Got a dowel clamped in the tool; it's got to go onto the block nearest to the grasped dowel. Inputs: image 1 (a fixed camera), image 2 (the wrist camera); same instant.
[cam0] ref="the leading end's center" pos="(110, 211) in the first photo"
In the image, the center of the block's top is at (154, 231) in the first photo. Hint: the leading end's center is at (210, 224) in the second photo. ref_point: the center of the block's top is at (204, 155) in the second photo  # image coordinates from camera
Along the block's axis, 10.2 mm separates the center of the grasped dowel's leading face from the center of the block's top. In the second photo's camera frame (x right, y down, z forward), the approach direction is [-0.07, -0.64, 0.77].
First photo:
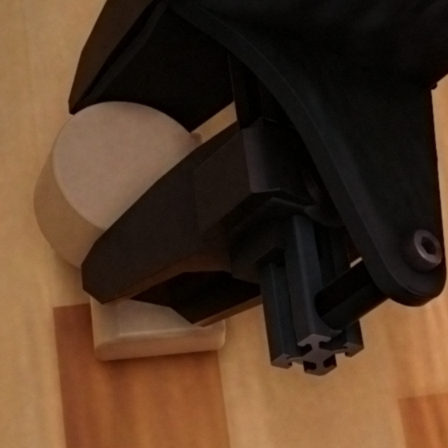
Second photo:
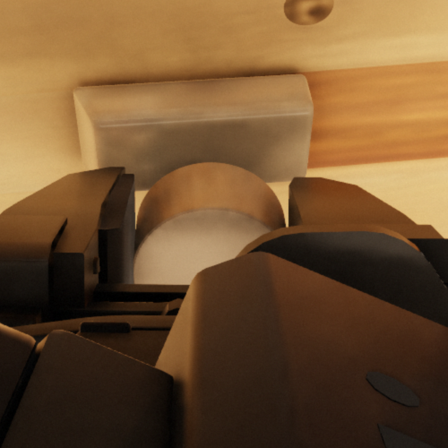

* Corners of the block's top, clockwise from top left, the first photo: (86, 136), (201, 127), (224, 330), (103, 342)
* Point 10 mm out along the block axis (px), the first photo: (153, 207)
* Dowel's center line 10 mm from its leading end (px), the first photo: (126, 181)
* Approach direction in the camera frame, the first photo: [-0.12, 0.43, 0.90]
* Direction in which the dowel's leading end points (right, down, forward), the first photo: [-0.40, 0.50, 0.77]
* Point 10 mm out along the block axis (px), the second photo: (209, 198)
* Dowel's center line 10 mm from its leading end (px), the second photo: (211, 259)
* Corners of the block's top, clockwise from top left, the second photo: (91, 123), (316, 109), (307, 184), (100, 198)
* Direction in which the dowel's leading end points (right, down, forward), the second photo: [0.02, -0.38, 0.92]
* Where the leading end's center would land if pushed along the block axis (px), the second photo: (205, 181)
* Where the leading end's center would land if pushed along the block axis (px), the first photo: (112, 236)
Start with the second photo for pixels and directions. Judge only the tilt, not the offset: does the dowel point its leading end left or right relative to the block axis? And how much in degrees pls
3° right
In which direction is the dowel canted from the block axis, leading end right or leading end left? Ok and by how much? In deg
3° right
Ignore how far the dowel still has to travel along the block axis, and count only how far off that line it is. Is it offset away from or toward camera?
Away
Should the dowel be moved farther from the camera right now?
No
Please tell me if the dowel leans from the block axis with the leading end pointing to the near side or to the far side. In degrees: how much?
18° to the far side
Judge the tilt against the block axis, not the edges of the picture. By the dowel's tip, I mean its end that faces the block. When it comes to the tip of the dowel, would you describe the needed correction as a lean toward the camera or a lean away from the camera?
Toward
